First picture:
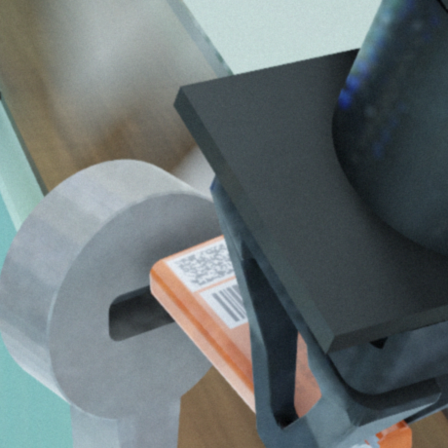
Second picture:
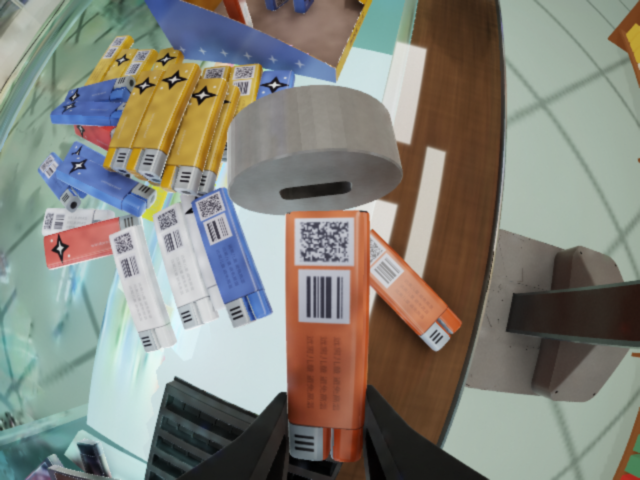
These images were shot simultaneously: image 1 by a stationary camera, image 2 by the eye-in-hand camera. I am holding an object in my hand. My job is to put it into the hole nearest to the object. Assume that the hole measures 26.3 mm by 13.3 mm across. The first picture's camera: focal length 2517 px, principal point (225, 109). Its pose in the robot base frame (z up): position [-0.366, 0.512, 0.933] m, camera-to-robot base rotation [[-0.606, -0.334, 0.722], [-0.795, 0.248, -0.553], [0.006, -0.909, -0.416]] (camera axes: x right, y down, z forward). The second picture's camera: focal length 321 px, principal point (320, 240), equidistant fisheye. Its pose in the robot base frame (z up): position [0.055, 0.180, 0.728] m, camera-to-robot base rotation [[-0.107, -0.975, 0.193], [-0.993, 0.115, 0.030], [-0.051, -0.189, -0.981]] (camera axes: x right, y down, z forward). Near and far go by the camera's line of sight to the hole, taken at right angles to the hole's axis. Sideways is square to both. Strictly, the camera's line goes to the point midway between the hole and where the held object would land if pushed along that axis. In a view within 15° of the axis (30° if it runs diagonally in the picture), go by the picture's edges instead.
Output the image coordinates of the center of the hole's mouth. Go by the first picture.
(150, 307)
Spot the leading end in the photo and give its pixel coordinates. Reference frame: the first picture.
(192, 264)
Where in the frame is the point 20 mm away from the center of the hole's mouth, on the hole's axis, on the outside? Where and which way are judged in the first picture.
(197, 338)
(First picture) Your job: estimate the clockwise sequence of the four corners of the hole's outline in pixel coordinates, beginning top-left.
(108, 299), (192, 270), (191, 315), (108, 345)
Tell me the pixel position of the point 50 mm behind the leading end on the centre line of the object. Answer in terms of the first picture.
(296, 379)
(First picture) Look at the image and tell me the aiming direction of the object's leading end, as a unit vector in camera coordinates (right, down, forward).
[-0.50, -0.50, 0.70]
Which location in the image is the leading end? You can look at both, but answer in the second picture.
(327, 212)
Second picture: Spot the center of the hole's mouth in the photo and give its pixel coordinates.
(316, 190)
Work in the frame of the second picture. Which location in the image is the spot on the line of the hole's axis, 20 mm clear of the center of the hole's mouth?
(322, 244)
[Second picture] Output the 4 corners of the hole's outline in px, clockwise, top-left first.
(277, 189), (352, 180), (350, 193), (283, 200)
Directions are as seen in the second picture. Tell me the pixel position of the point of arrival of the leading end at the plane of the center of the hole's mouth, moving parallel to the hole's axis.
(322, 171)
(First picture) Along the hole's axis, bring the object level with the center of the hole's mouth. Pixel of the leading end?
(160, 243)
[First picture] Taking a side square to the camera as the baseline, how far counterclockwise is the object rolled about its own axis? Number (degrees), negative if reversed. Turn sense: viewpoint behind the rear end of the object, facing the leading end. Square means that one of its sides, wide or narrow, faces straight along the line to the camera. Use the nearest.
-29
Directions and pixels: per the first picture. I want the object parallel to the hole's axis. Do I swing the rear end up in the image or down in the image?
up
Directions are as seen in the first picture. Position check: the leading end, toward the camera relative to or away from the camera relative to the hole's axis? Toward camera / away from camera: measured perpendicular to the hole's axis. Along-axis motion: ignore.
toward
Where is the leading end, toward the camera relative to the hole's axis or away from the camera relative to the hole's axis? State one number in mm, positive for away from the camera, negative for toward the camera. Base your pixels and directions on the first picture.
-9.6
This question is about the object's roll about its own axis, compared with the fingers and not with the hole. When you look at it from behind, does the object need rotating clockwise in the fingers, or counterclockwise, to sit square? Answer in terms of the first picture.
clockwise
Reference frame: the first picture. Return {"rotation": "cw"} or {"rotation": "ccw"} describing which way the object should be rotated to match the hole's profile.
{"rotation": "cw"}
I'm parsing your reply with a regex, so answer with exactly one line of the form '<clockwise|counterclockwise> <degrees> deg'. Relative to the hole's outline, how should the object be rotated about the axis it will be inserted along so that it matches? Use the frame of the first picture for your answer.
clockwise 9 deg
